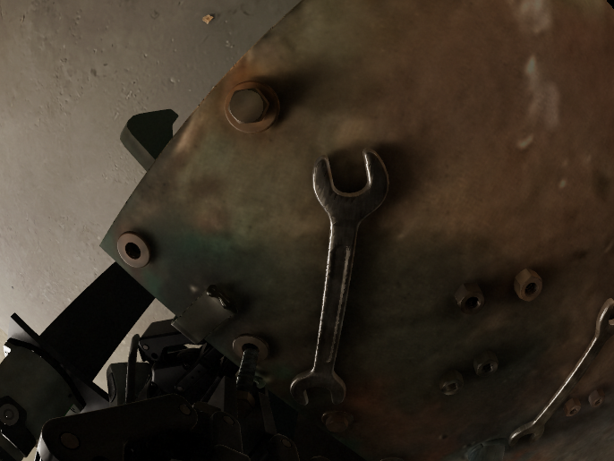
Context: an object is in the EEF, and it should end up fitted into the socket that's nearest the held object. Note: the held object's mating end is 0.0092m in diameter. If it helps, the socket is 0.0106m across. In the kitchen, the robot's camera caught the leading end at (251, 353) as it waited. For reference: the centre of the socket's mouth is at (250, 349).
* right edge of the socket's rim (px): (259, 352)
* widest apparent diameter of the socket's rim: 18 px
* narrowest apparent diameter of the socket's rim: 12 px
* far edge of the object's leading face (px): (249, 359)
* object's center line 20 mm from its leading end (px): (246, 375)
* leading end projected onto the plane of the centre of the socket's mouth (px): (253, 348)
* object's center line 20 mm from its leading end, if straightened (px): (242, 377)
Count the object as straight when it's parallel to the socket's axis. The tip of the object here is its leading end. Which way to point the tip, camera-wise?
Toward the camera.
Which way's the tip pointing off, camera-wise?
Away from the camera.
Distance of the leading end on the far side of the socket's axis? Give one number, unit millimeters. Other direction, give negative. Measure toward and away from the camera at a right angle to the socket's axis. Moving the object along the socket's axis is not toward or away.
-1.9
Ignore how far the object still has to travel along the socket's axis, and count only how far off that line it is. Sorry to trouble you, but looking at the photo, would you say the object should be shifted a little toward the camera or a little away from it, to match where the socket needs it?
away
